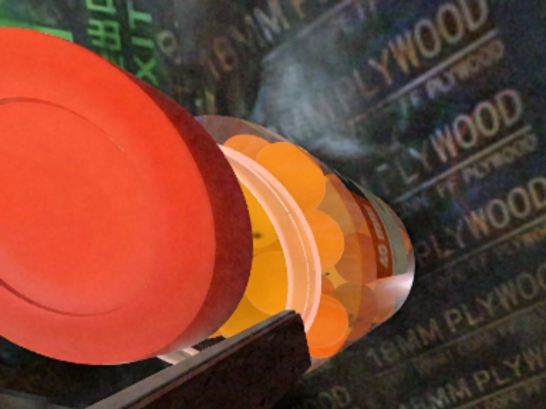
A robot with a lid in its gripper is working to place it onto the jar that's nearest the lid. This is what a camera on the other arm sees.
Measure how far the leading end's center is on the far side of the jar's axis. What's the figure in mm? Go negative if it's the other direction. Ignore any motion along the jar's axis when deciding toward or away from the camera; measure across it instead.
13
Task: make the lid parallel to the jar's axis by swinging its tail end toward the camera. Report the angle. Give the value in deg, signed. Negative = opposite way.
-4.4
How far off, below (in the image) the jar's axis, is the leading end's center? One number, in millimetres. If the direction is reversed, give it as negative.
-19
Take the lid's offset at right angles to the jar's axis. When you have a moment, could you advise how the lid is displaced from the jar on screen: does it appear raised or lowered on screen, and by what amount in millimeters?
Raised, 19 mm
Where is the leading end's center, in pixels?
(115, 224)
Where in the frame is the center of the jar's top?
(183, 266)
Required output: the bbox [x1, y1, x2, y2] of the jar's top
[70, 133, 294, 372]
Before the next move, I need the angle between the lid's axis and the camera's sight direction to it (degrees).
47.8°
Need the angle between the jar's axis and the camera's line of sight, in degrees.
46.5°
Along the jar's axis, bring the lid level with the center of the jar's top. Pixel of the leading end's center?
(150, 228)
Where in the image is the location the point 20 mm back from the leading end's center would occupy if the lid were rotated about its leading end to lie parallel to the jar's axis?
(54, 219)
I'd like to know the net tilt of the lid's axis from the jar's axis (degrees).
5.5°
